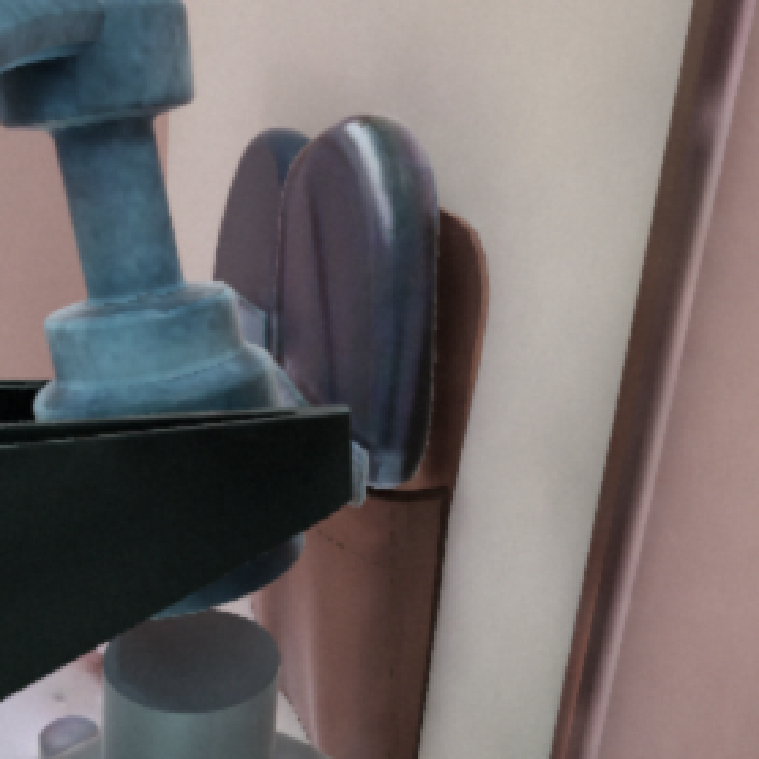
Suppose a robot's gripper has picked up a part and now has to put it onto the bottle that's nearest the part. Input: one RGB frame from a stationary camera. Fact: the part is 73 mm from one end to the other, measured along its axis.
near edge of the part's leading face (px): (188, 616)
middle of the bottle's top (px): (192, 656)
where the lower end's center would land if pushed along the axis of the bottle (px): (190, 654)
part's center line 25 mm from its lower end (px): (156, 382)
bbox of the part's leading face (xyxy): [78, 519, 305, 621]
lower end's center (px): (194, 565)

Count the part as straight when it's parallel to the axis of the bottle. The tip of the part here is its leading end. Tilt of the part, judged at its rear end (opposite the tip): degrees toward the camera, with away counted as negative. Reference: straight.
-8°

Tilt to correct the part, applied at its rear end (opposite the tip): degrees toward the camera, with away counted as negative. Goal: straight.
8°
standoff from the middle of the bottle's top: 13.7 mm

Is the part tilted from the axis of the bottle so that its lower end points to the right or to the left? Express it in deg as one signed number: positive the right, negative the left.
13

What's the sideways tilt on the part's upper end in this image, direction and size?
Left, 13°
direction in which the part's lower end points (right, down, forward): [0.14, 0.96, 0.25]
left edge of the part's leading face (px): (79, 588)
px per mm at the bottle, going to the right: 7.5
